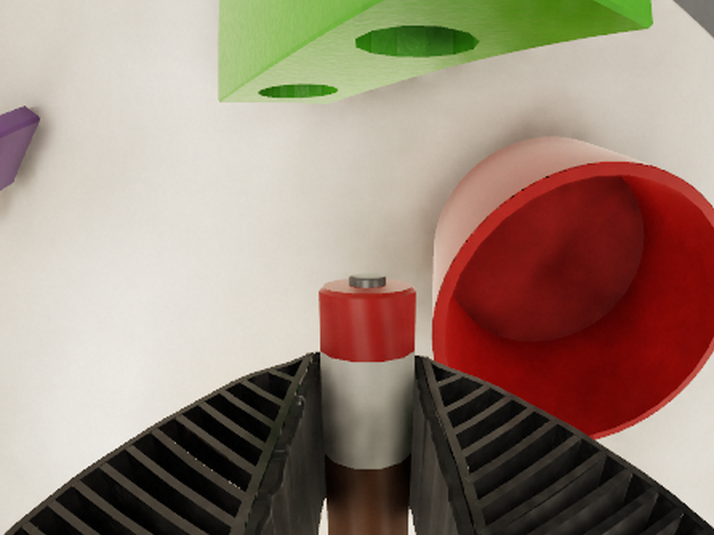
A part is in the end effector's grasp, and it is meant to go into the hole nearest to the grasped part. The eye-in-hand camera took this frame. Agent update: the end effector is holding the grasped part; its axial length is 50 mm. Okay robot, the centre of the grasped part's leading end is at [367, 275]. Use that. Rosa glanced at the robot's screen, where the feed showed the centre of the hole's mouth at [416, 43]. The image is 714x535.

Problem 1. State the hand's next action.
Shift the part 7 mm right and 3 mm closer to the camera. Then slide it straight in.
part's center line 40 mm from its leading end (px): [368, 507]
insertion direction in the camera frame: [-0.01, -0.95, -0.30]
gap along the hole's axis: 33 mm
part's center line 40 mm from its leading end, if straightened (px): [371, 504]
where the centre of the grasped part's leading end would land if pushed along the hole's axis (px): [363, 49]
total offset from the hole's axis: 8 mm
